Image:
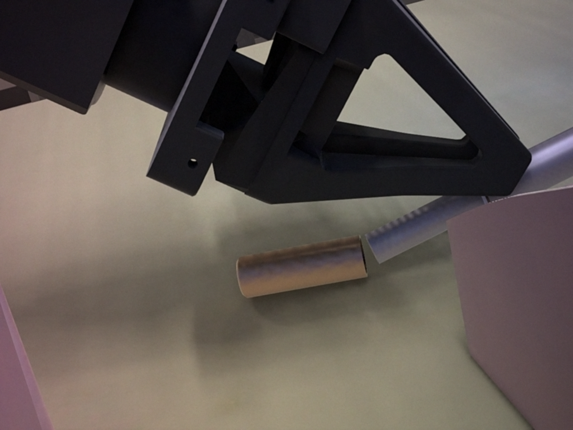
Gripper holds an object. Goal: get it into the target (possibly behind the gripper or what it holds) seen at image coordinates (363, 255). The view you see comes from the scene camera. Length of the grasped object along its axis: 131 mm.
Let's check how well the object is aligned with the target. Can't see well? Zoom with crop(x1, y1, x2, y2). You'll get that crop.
crop(350, 140, 510, 300)
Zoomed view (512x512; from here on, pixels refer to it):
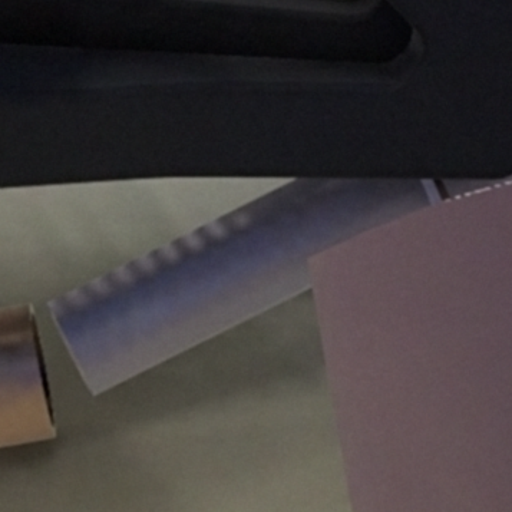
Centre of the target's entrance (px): (42, 370)
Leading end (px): (69, 349)

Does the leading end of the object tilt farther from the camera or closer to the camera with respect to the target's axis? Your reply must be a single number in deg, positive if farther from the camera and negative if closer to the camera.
-5

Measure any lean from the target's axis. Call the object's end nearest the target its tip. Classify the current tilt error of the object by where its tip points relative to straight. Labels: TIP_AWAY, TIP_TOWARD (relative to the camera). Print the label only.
TIP_TOWARD
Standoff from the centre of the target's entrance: 2.9 mm
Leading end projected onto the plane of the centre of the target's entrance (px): (39, 355)
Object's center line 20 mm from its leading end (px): (257, 257)

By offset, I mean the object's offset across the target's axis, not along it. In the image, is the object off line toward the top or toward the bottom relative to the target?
Toward the top

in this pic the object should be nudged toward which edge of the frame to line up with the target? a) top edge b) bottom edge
b
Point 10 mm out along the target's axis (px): (145, 351)

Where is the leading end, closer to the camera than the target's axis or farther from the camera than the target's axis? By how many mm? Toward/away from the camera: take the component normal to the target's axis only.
Hard to tell from this view: probably between 4.0 mm closer and 6.0 mm farther. I'd look again from closer, or from another side.

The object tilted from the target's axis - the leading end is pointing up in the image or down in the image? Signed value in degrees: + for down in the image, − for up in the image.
16

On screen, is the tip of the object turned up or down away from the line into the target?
down
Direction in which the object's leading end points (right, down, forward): [-0.90, 0.44, 0.02]
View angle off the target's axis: 87 degrees
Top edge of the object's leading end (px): (46, 303)
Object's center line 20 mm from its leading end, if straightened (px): (277, 312)
